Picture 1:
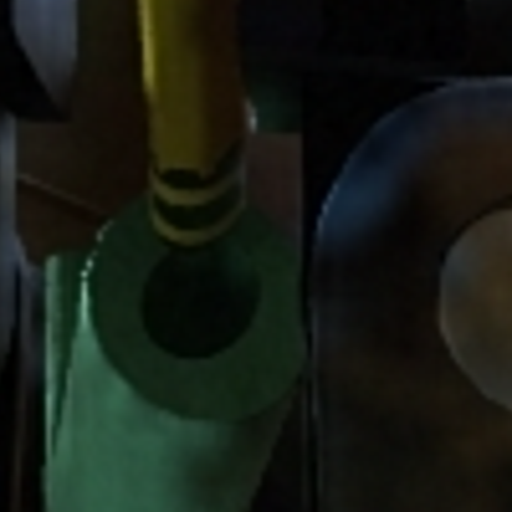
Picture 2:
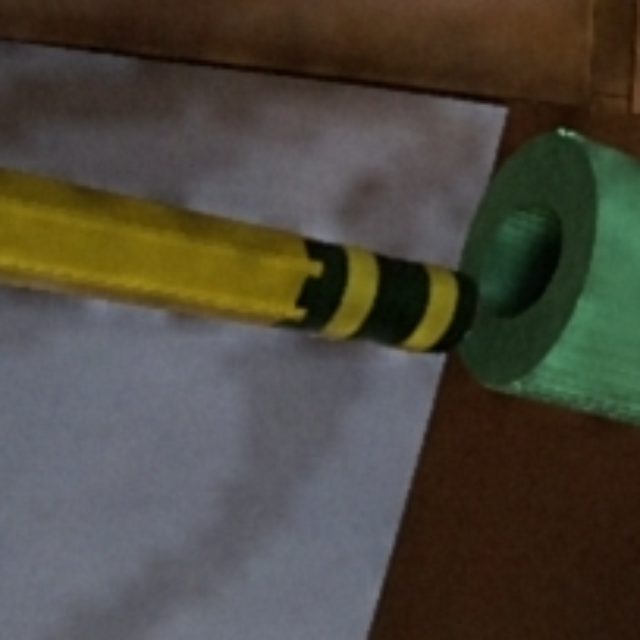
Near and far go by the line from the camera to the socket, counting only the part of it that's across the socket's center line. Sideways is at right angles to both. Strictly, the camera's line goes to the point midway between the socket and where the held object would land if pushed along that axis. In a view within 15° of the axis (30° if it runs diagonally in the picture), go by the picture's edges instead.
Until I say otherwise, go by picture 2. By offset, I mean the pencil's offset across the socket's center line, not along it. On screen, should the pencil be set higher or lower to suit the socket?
higher

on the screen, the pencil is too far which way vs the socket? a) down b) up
a

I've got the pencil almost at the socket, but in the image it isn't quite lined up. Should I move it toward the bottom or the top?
top

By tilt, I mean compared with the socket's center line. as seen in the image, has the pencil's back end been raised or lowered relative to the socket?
it's been lowered.

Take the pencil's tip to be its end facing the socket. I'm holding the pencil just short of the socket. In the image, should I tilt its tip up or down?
Down

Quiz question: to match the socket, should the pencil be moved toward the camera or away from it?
Toward it

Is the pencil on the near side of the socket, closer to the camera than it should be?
No

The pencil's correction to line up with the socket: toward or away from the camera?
Toward

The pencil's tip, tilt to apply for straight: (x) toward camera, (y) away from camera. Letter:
x

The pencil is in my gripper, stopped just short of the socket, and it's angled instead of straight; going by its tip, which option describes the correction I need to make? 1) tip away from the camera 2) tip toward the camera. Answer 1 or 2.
2
